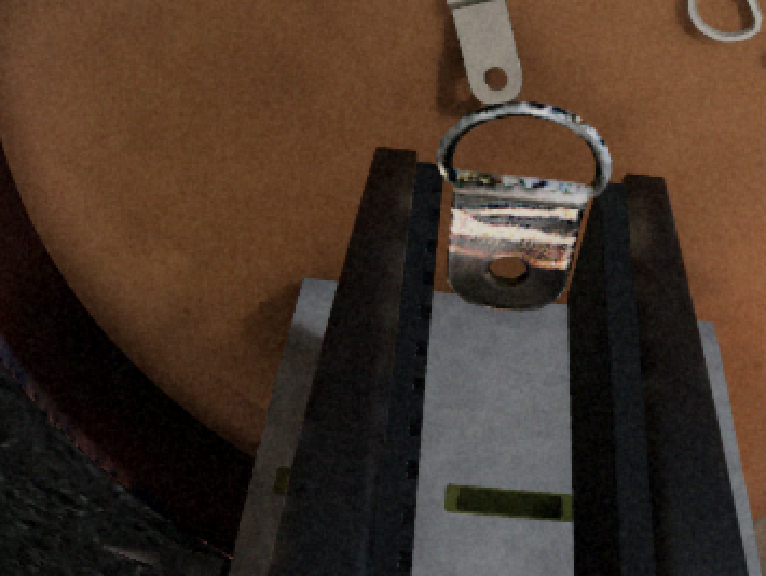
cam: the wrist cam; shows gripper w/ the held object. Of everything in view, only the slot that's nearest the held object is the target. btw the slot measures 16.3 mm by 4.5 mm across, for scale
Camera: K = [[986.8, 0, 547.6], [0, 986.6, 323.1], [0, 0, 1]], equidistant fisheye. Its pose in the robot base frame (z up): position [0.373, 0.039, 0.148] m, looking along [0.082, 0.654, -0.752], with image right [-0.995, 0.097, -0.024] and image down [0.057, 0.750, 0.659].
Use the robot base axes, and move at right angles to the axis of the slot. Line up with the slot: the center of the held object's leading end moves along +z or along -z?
-z

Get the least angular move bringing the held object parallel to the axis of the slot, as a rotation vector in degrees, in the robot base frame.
[7, -2, 0]

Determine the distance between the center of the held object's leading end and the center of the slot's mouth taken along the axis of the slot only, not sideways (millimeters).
41.8

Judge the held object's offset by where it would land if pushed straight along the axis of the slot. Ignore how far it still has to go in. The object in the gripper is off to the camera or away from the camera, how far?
To the camera, 3.9 mm.

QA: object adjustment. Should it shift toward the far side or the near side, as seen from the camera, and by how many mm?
Far side, 3.9 mm

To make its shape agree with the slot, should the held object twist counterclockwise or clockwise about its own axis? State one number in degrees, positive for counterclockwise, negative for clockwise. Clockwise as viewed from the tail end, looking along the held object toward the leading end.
1

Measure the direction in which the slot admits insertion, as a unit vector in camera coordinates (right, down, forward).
[-0.14, 0.74, 0.65]

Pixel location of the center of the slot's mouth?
(509, 503)

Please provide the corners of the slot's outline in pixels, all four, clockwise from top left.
(457, 487), (561, 496), (562, 519), (455, 510)

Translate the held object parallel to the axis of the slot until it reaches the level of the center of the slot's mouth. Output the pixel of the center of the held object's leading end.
(470, 517)

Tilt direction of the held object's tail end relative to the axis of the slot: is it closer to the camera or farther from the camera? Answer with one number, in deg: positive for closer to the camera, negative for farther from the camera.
7

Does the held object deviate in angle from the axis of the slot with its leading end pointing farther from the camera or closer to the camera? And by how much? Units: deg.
7° farther

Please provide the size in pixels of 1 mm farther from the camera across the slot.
5.1

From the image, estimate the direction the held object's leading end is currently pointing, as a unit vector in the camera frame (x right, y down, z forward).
[-0.14, 0.66, 0.74]

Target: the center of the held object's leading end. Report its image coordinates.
(501, 308)

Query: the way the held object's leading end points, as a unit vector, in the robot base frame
[0.23, 0.96, -0.12]
